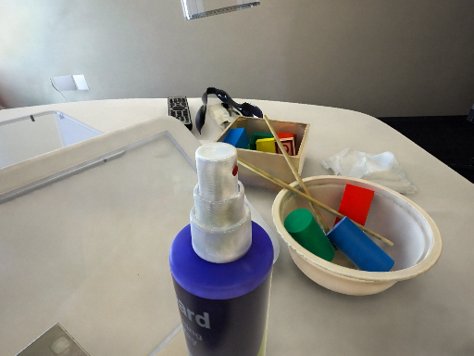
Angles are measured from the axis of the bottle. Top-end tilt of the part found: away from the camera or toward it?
The top end is tilted 3.1° away from the camera.
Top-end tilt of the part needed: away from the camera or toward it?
The top end needs tilting 3.1° toward the camera.
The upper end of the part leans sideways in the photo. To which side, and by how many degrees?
Left, 9.5°
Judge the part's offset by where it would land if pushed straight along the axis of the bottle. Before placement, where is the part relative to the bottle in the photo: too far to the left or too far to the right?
It's too far to the right.
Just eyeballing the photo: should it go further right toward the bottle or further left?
It should go further left.
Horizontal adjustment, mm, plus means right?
-3.8 mm
